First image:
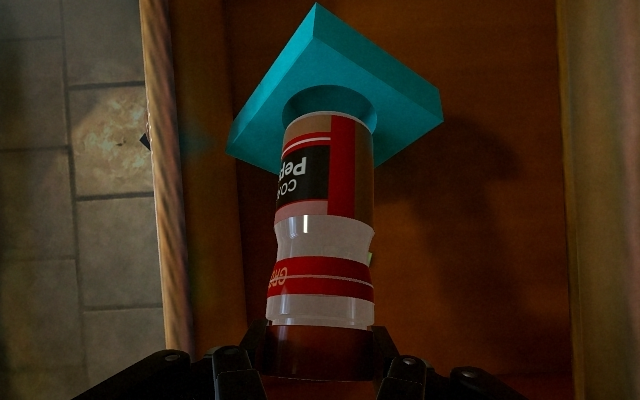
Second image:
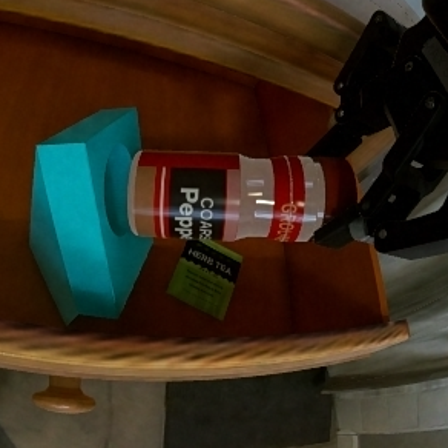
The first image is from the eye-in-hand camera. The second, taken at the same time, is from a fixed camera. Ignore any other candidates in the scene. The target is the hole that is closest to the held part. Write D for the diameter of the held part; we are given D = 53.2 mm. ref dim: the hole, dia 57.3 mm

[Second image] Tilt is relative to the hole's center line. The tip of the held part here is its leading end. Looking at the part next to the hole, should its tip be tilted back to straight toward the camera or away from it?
Its tip should be tilted back away from the camera.
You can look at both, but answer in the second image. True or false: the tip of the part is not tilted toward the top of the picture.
False
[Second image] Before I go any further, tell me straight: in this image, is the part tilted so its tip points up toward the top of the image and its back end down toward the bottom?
Yes
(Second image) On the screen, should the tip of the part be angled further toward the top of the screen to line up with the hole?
No
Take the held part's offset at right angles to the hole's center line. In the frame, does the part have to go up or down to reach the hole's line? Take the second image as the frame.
It has to go up in the frame.
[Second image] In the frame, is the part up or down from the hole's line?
It's down from the line in the frame.
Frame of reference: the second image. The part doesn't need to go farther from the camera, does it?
No, it doesn't.
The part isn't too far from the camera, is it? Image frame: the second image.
Yes, it is.
